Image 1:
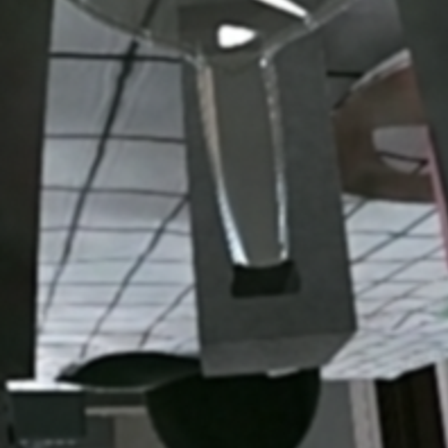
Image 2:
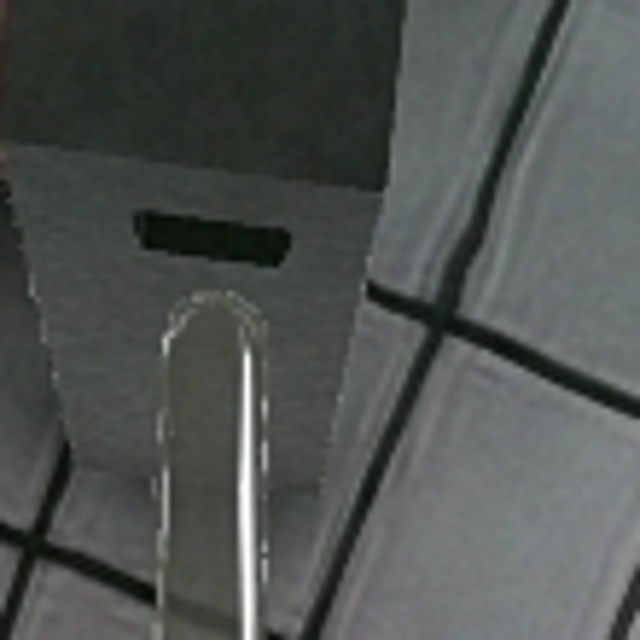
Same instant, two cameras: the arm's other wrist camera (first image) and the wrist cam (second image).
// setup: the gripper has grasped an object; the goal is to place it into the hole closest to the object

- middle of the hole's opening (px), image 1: (265, 278)
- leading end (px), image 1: (261, 260)
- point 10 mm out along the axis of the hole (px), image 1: (267, 266)
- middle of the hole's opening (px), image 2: (212, 240)
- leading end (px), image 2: (215, 296)
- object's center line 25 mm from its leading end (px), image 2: (210, 577)
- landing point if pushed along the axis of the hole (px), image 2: (218, 257)
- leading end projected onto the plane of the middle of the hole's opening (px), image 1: (260, 264)

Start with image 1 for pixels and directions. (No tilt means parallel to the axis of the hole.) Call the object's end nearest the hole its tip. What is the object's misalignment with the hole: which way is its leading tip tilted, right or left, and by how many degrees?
Right, 5 degrees

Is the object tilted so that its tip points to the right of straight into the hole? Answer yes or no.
yes

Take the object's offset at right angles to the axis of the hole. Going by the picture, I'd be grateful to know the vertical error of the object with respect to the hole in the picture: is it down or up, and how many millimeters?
Up, 3 mm

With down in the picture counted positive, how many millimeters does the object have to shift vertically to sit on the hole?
3 mm
